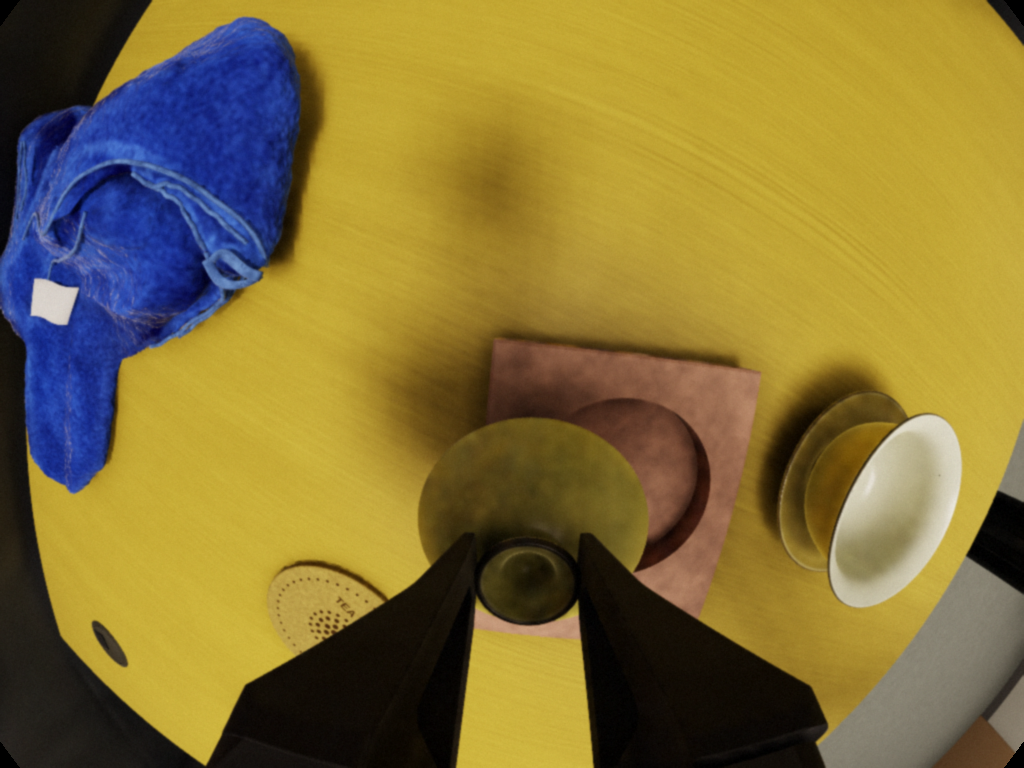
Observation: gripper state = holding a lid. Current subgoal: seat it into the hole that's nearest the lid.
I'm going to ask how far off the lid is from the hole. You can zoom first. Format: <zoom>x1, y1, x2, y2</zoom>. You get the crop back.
<zoom>100, 188, 680, 768</zoom>
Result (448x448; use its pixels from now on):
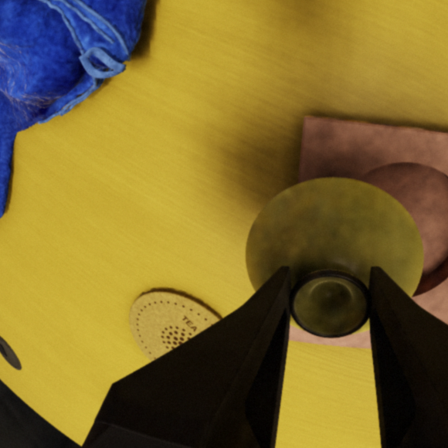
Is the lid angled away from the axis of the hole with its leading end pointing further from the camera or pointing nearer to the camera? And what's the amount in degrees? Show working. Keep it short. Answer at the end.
Leading end at (333, 264)
30 mm back along its center line: (330, 303)
If it were straight, that would be at (331, 303)
The difference has a component of 0.6 px nearer to the camera
At about 2.39 px/mm, that's 0.6 / 2.39 = 0.3 mm
Its tail end leans asin(0.3 / 30) = 1° that way, so its leading end points further from the camera
Answer: Further, 1°
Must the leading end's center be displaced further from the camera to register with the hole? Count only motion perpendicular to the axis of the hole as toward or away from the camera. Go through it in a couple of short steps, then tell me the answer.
Leading end at (333, 264), hole at (401, 236)
Gap along the axis ≈ 35.0 mm
Pushed straight in, it lands at (335, 233)
Its miss has a component of 16.1 px nearer to the camera
Scale that way ≈ 1.75 px/mm
Offset = 16.1 / 1.75 = 9.2 mm
Answer: Yes
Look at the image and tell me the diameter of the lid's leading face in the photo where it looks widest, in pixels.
177 px
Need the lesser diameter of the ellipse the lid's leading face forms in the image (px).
156 px
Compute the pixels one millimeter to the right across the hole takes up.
1.9
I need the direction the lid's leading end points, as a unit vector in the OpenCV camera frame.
[0.08, -0.13, 0.99]
